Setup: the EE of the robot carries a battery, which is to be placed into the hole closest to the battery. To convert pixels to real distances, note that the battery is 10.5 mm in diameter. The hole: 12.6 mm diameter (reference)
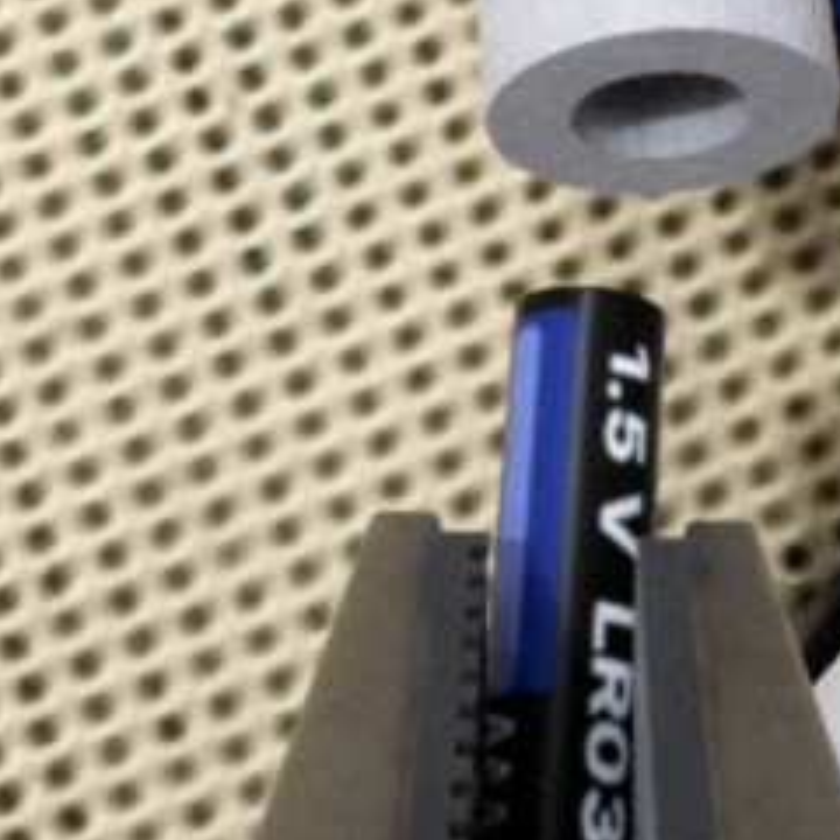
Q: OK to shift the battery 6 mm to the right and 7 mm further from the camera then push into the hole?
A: No. That move goes the wrong way. Tilt the battery's back end 8 degrees to the right and 4 degrees nearer to the camera, pivoting on its leading end. Shift the battery 6 mm to the right and 7 mm nearer to the camera. Then slide it straight in.
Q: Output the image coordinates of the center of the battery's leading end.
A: (590,305)
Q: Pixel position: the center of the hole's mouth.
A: (662,115)
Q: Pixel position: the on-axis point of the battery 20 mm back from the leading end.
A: (571,597)
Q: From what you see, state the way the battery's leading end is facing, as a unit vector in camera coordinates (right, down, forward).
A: [0.08, -0.86, 0.50]
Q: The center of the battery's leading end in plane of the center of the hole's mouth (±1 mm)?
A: No
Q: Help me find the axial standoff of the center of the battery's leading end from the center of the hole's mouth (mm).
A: 10
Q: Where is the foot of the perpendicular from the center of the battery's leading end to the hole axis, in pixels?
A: (674,254)
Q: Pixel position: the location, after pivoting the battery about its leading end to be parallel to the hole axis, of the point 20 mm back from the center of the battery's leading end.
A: (610,591)
